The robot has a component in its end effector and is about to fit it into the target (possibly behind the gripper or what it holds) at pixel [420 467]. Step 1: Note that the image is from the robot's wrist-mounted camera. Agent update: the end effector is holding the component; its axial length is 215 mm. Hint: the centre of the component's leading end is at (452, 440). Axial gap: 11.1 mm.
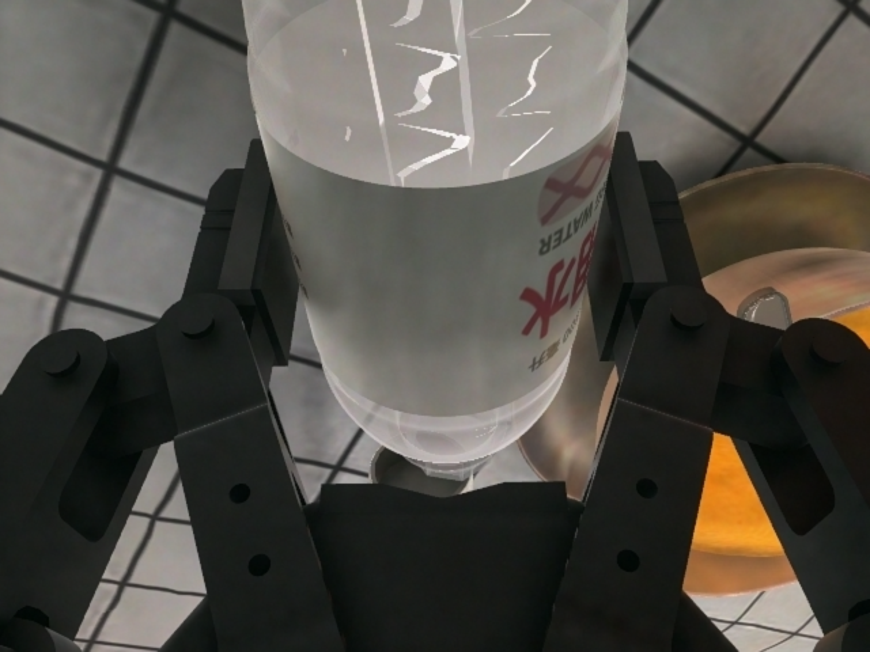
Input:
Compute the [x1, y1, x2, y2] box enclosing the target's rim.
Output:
[375, 434, 465, 504]
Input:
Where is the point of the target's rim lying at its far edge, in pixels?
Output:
(420, 433)
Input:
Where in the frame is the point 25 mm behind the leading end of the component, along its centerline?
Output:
(450, 389)
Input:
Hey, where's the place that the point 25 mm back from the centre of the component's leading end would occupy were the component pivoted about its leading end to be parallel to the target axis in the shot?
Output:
(451, 372)
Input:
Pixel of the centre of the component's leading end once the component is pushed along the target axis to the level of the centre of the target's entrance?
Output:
(452, 467)
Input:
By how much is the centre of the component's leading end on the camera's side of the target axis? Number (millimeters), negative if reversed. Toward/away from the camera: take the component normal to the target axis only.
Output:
+0.5
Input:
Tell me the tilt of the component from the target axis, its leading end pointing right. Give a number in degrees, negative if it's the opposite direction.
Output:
+1
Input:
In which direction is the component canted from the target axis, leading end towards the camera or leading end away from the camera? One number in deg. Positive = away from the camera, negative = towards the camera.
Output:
+13
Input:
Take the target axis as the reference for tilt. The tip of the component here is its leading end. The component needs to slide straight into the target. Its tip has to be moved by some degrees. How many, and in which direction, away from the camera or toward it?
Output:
13 degrees, toward the camera.
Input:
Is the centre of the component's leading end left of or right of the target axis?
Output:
right
